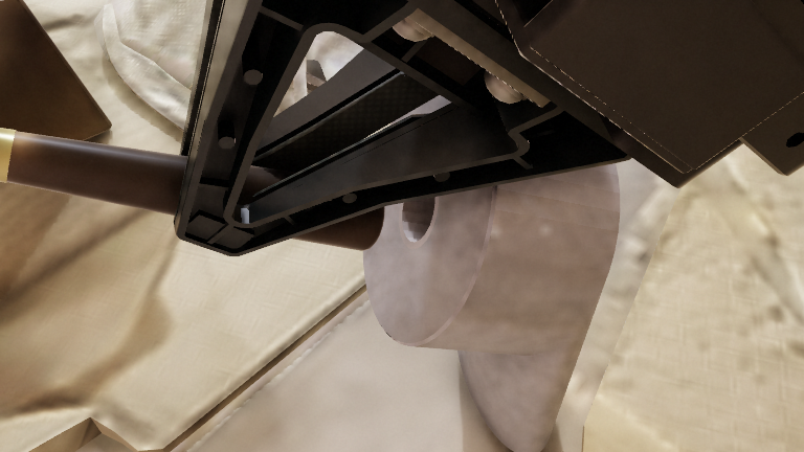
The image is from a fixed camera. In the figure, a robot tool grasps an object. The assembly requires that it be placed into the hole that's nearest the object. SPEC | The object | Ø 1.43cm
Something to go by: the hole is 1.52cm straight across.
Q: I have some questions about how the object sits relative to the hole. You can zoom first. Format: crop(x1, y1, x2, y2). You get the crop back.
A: crop(290, 120, 480, 310)
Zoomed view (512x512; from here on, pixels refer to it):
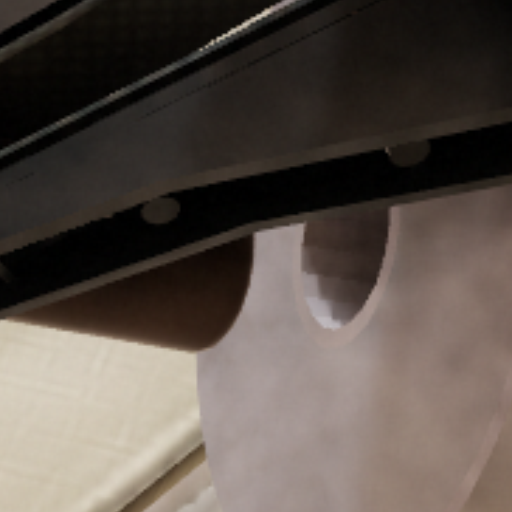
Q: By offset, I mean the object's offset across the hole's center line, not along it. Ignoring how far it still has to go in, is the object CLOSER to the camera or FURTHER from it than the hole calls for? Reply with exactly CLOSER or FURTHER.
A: FURTHER
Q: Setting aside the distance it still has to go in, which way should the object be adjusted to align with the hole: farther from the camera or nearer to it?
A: Nearer
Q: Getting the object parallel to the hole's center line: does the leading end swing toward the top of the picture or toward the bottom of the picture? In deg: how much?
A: 1° up
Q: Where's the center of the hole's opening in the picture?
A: (344, 235)
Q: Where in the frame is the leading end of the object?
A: (224, 268)
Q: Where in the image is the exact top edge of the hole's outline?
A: (359, 141)
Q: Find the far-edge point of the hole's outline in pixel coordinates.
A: (303, 229)
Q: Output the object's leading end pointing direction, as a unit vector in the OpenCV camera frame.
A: [0.89, 0.15, 0.43]
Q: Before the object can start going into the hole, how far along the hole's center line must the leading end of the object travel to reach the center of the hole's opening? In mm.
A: 8.5 mm
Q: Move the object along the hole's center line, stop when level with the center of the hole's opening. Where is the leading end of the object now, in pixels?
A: (317, 283)
